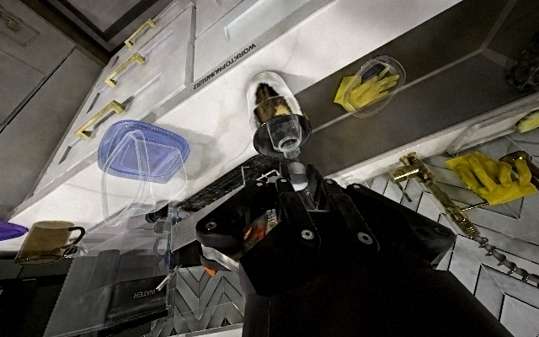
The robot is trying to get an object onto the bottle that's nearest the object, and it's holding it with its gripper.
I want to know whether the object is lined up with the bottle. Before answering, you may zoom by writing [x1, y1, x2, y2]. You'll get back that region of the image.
[240, 100, 340, 200]
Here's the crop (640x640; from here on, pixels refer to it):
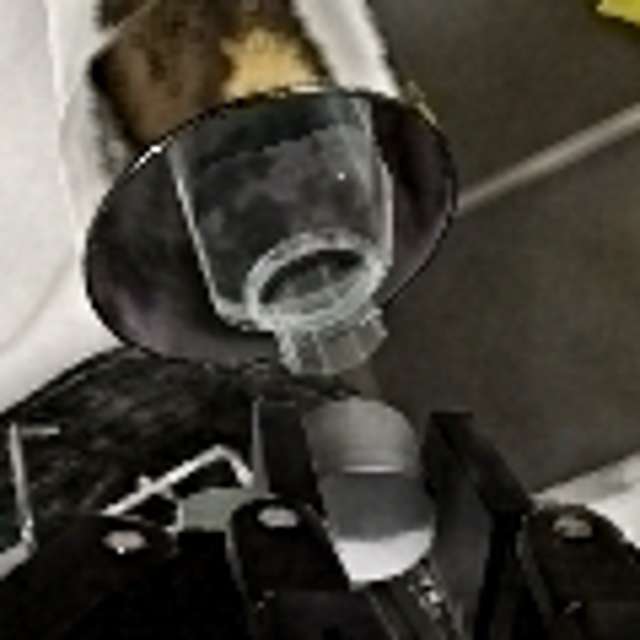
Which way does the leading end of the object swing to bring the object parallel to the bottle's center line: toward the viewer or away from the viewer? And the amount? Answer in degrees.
24° toward
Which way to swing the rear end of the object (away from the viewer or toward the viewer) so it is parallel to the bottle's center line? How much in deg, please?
24° away
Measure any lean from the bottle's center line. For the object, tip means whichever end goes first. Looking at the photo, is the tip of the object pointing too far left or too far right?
It's pointing too far right.
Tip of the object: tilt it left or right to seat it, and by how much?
Left by 5°
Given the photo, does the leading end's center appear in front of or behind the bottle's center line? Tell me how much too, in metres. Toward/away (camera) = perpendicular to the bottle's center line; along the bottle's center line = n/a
0.0083 m behind
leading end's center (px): x=348, y=454
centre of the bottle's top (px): x=335, y=345
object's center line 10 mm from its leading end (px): x=356, y=493
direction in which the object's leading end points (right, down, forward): [0.00, -0.60, 0.80]
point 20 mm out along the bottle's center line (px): x=372, y=444
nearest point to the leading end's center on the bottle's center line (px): x=363, y=422
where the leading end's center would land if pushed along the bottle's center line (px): x=321, y=378
